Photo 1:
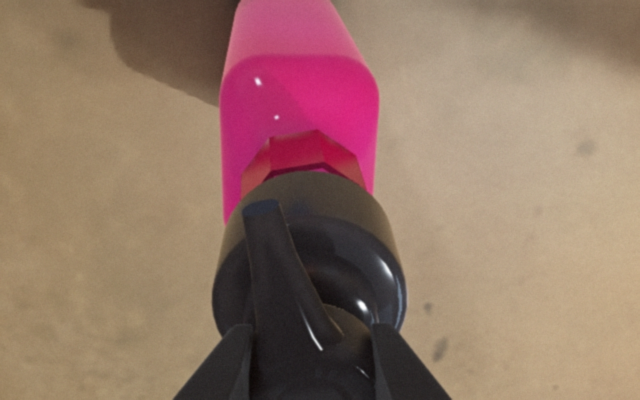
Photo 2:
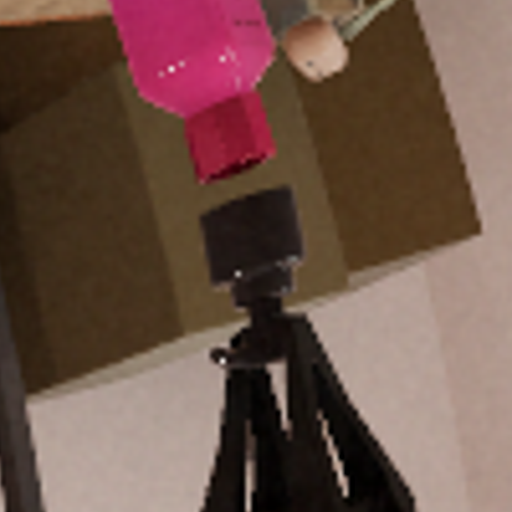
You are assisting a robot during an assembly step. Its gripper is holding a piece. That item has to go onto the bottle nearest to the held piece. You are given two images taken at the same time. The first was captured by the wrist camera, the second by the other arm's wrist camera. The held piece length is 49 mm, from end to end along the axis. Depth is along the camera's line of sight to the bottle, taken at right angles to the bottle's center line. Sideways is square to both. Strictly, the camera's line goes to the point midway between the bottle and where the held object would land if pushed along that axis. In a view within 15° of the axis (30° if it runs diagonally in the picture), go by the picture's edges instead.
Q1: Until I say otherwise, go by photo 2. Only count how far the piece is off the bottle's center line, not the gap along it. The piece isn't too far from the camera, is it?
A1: Yes, it is.
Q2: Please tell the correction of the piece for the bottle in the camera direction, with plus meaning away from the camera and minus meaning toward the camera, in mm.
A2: -0.6 mm
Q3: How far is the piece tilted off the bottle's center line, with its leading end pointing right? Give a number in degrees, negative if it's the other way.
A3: 4
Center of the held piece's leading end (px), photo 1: [308, 250]
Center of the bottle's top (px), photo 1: [307, 223]
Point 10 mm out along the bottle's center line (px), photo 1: [310, 245]
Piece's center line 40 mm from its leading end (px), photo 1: [312, 369]
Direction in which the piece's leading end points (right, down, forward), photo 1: [-0.03, -0.40, 0.92]
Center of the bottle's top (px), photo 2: [237, 168]
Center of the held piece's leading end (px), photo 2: [246, 203]
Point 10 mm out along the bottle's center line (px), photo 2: [245, 199]
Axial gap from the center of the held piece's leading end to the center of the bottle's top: 11.3 mm
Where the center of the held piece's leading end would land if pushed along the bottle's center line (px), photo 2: [236, 168]
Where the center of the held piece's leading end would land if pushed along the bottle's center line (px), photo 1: [305, 224]
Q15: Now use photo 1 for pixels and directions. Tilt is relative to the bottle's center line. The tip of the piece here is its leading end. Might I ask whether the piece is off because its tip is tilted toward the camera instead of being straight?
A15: No
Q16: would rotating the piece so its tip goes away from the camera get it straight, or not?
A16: no
